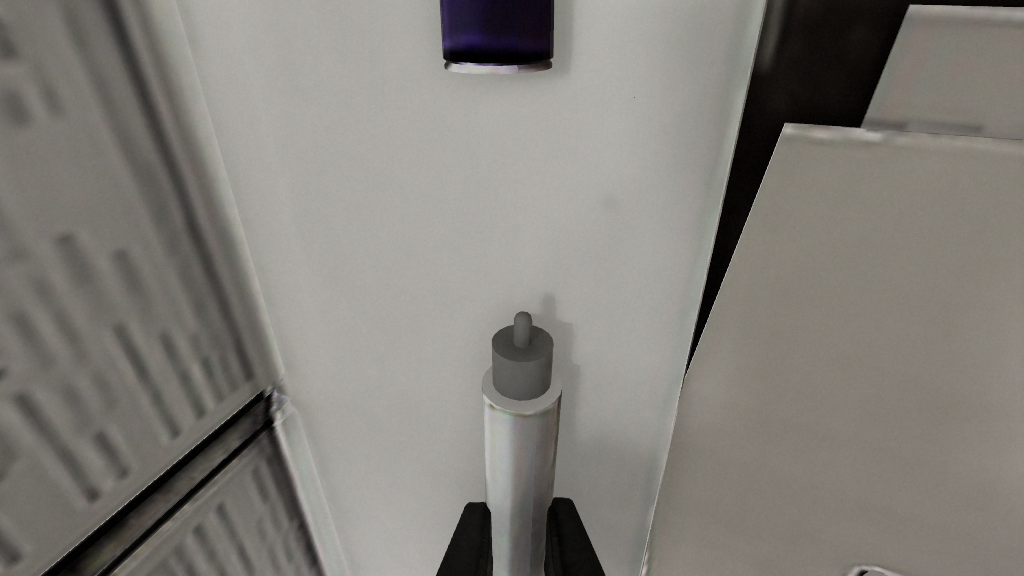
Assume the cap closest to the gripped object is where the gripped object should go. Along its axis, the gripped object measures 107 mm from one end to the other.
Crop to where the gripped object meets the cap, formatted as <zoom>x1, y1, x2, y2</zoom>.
<zoom>250, 0, 820, 570</zoom>
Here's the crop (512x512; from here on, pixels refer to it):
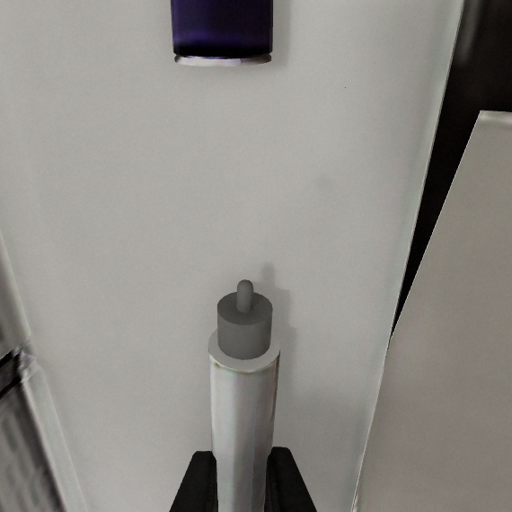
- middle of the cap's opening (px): (223, 60)
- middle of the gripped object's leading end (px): (245, 280)
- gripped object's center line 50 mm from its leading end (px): (241, 469)
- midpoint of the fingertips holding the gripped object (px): (240, 465)
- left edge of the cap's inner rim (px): (182, 60)
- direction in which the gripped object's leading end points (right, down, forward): [0.01, -0.85, -0.52]
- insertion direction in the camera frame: [-0.01, -0.86, -0.51]
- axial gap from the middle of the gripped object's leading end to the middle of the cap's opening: 32.2 mm
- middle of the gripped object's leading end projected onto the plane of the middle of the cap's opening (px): (246, 63)
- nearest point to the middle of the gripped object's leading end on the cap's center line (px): (227, 267)
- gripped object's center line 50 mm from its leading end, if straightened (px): (244, 473)
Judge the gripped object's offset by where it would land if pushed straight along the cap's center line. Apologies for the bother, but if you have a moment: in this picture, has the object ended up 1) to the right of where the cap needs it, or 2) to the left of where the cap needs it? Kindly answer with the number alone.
1
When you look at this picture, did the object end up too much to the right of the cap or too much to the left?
right
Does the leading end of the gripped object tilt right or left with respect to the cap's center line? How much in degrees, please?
right, 1°
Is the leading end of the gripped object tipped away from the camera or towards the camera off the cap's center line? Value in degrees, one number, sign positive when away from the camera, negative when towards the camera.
-1
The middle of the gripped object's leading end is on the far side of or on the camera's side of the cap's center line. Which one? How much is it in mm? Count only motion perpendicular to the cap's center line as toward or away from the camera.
camera's side, 4.1 mm
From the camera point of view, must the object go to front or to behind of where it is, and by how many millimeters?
To behind, 4.1 mm
